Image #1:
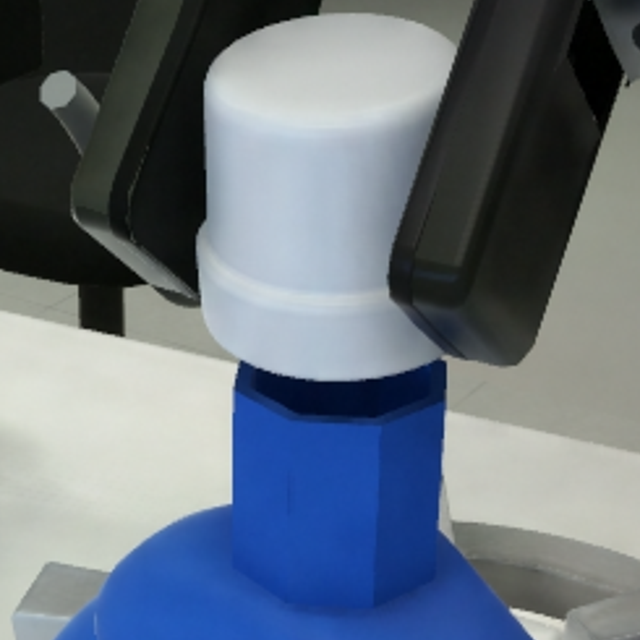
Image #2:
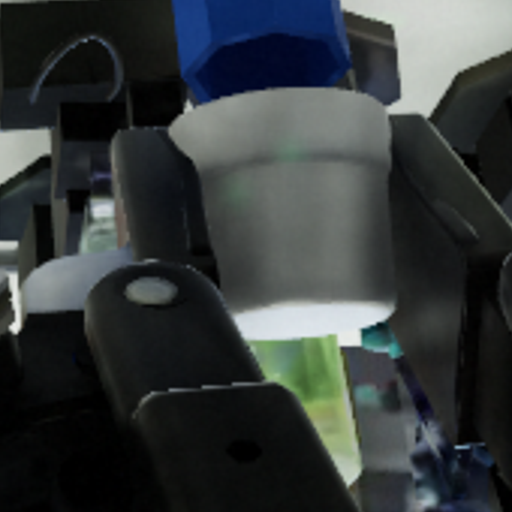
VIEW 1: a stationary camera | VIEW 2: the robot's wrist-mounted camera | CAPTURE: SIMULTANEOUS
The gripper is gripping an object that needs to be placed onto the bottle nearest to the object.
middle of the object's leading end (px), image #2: (275, 124)
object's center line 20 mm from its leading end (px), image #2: (295, 295)
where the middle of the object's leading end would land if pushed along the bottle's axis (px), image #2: (267, 70)

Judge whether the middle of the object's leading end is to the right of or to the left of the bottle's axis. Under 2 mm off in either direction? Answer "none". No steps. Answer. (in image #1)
none
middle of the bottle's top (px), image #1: (341, 375)

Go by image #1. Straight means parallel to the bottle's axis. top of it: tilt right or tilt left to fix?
right

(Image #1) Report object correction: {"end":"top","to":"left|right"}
{"end":"top","to":"right"}
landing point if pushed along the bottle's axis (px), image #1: (342, 374)
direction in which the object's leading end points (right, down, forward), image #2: [-0.05, -0.93, 0.37]
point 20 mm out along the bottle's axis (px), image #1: (348, 165)
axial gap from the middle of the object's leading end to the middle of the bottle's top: 7.3 mm
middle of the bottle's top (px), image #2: (266, 71)
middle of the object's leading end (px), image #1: (345, 300)
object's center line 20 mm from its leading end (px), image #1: (335, 96)

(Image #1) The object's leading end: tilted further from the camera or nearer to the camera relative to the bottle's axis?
further
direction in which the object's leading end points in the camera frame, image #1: [0.10, 0.81, 0.58]
